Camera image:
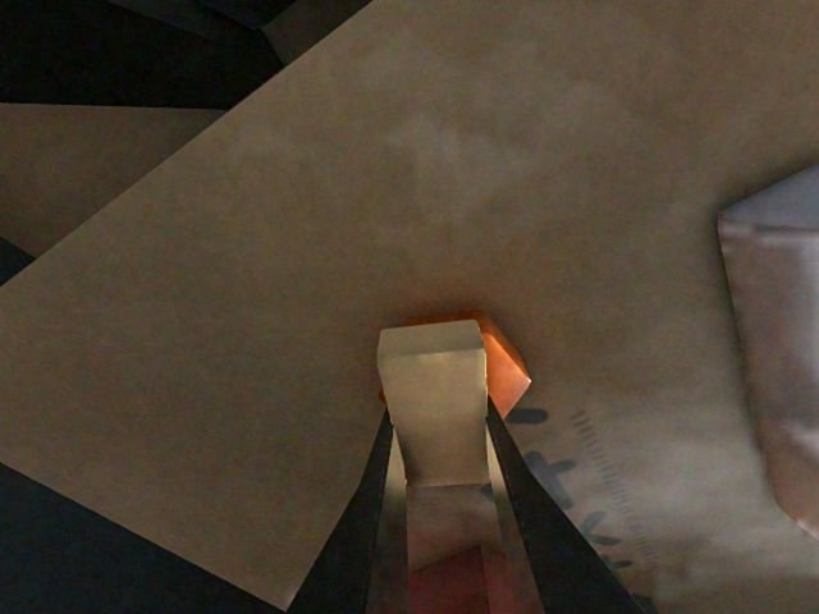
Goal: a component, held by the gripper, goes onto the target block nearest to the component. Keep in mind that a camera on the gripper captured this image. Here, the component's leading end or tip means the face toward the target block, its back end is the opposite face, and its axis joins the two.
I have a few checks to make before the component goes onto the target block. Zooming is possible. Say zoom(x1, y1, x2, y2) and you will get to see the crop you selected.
zoom(310, 230, 620, 540)
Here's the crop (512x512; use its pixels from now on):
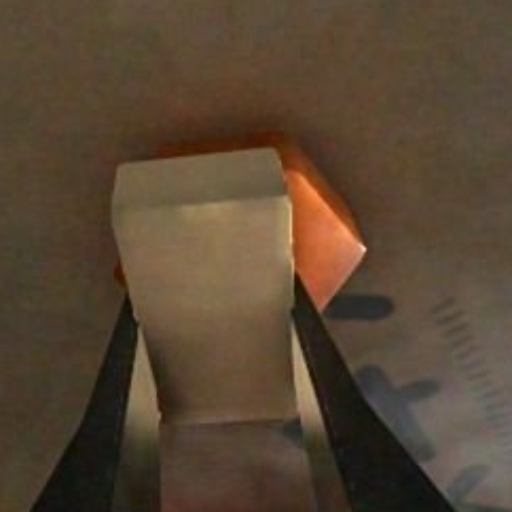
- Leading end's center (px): (211, 270)
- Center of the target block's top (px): (236, 266)
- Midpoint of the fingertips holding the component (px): (221, 299)
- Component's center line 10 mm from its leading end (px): (214, 308)
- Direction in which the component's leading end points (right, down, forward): [0.02, -0.49, 0.87]
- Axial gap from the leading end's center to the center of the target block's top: 3 mm
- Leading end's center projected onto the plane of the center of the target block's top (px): (210, 259)
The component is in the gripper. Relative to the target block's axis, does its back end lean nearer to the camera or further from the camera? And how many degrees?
Nearer, 0.8°
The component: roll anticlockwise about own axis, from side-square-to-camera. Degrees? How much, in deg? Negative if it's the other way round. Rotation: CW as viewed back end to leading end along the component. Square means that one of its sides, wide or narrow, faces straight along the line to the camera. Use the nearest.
2.6
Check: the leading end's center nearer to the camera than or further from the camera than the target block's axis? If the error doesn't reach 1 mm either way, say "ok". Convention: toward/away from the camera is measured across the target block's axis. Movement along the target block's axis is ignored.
Nearer
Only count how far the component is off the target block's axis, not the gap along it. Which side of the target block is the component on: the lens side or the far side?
the lens side
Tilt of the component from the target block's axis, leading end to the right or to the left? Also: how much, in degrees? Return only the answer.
Left, 0.4°
